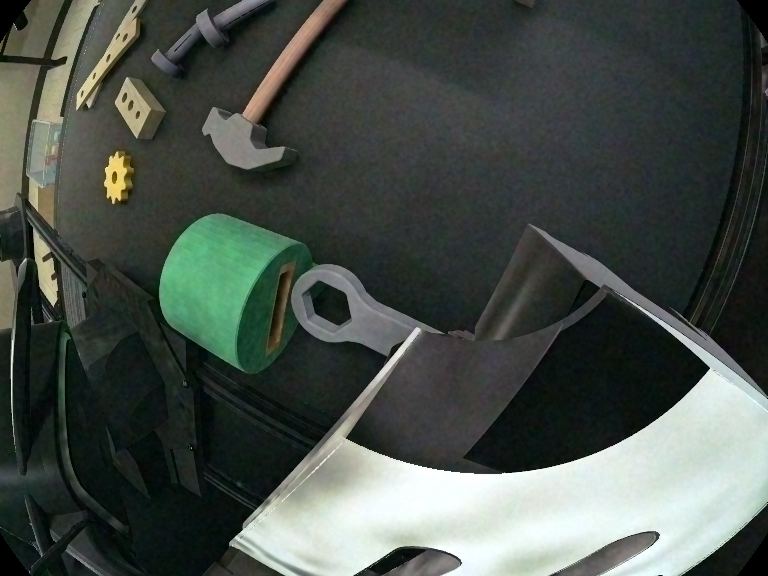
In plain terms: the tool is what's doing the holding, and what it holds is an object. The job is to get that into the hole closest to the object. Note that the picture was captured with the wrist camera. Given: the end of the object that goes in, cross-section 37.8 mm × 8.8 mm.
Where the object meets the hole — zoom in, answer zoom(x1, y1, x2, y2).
zoom(250, 140, 470, 360)
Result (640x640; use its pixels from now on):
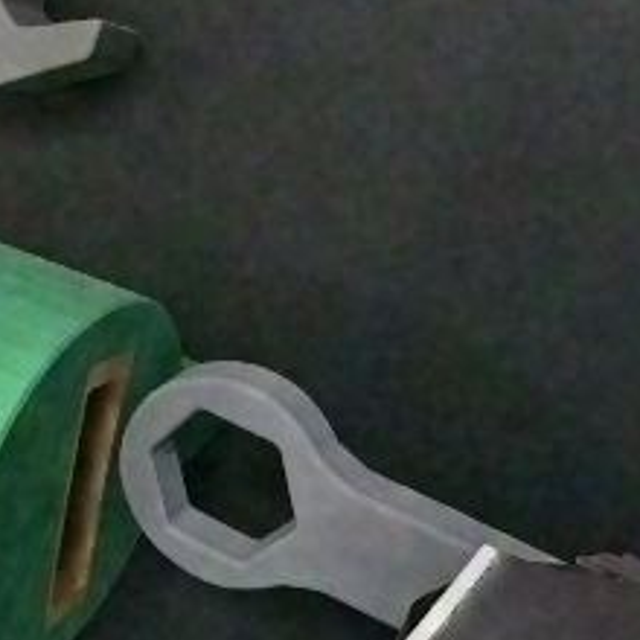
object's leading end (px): [133, 432]
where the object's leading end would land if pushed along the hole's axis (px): [124, 428]
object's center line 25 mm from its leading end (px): [263, 496]
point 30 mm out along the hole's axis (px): [248, 569]
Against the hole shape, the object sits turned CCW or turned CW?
CCW
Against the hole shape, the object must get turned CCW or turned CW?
CW
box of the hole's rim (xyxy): [49, 373, 127, 611]
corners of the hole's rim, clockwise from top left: [88, 390], [127, 373], [84, 583], [49, 611]
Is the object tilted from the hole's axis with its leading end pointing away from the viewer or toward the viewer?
toward
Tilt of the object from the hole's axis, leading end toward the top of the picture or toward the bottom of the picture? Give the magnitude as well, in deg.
up, 2.8°
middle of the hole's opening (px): [85, 495]
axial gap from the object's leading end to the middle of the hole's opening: 0.17 cm
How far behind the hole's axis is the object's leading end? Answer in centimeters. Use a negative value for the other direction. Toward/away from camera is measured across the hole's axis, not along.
0.40
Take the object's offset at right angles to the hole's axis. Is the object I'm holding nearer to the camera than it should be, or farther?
It's farther than it should be.
